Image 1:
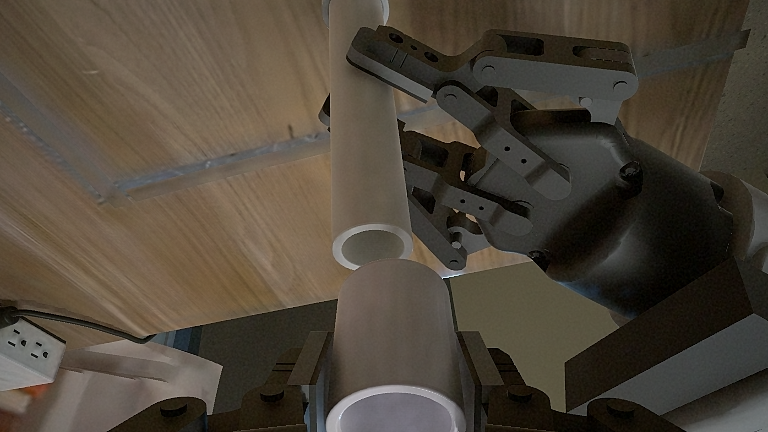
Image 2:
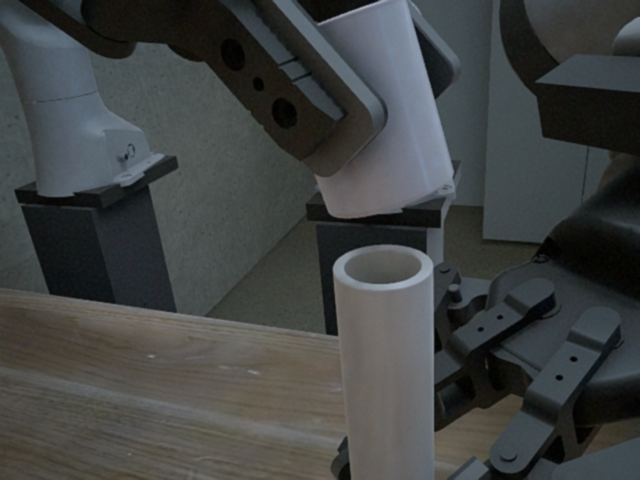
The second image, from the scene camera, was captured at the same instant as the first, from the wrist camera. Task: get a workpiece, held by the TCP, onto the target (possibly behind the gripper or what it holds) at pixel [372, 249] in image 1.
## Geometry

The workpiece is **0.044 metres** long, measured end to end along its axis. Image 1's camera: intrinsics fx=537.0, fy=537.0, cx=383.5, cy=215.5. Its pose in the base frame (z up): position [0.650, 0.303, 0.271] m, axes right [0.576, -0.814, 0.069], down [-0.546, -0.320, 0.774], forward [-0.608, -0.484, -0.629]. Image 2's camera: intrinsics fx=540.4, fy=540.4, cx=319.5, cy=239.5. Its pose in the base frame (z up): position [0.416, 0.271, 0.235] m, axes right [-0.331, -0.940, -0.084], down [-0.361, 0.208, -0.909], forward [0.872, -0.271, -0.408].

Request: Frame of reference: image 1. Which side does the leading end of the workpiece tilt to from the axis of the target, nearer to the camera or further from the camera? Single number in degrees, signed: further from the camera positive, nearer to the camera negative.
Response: 15
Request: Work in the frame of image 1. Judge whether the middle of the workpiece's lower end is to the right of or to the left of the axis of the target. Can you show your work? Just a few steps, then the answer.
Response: Leading end at [393, 299], target at [372, 249]
Gap along the axis ≈ 19.1 mm
Pushed straight on, it lands at [389, 249]
Its miss has a component of 16.3 px to the right
Scale that way ≈ 3.05 px/mm
Offset = 16.3 / 3.05 = 5.3 mm
Answer: Right
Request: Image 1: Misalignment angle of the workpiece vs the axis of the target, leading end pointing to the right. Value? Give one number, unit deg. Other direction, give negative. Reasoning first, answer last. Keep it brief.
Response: Leading end at [393, 299]
30 mm back along its center line: [395, 381]
If it were straight, that would be at [402, 396]
The difference has a component of 6.6 px to the left
At about 3.76 px/mm, that's 6.6 / 3.76 = 1.8 mm
Its rear end leans asin(1.8 / 30) = 3° that way, so its leading end points to the right
Answer: 3
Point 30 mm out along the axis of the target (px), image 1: [378, 333]
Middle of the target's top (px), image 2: [382, 265]
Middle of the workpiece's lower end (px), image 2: [389, 191]
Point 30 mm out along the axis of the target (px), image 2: [378, 156]
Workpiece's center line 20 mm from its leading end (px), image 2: [366, 118]
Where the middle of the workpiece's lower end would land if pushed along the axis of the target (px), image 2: [391, 257]
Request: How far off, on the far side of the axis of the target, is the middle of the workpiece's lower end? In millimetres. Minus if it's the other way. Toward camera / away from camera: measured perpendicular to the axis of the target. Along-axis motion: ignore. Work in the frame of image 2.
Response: 4.7
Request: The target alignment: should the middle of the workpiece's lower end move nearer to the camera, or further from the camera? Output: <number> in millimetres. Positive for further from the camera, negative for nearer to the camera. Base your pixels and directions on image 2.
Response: -4.7
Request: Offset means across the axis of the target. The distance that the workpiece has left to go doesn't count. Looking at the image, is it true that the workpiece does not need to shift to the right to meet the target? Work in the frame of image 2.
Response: Yes
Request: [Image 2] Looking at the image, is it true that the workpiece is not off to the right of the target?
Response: No
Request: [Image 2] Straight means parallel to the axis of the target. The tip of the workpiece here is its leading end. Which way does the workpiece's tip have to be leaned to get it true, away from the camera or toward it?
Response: Away
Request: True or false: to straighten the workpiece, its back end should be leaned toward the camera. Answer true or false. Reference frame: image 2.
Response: true
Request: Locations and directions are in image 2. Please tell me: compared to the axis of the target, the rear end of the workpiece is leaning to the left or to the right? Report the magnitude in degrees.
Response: 15° left
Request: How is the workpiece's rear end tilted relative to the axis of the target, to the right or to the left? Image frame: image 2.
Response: Left
